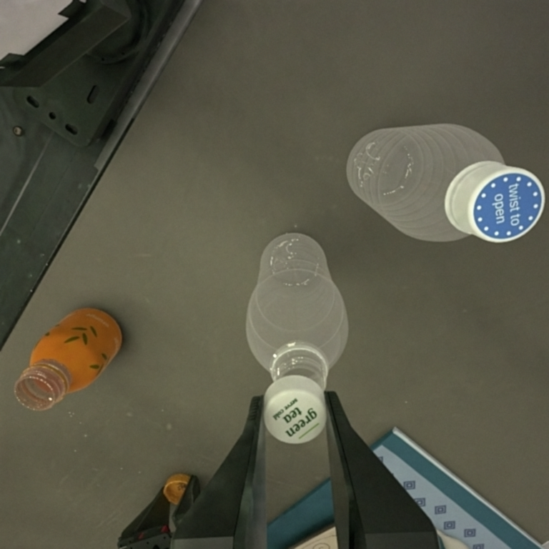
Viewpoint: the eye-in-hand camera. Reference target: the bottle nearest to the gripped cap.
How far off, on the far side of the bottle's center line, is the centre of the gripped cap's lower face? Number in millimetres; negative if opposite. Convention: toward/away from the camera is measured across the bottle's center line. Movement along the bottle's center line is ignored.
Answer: 5.0
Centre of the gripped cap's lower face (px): (294, 402)
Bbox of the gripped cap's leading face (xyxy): [263, 375, 325, 428]
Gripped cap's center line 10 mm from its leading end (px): (295, 414)
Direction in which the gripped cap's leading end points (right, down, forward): [0.01, -0.28, 0.96]
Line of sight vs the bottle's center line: 36.3°
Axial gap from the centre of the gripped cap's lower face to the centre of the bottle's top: 5.3 mm
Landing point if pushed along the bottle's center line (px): (294, 395)
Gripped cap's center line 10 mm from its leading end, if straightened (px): (294, 416)
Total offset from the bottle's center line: 5.9 mm
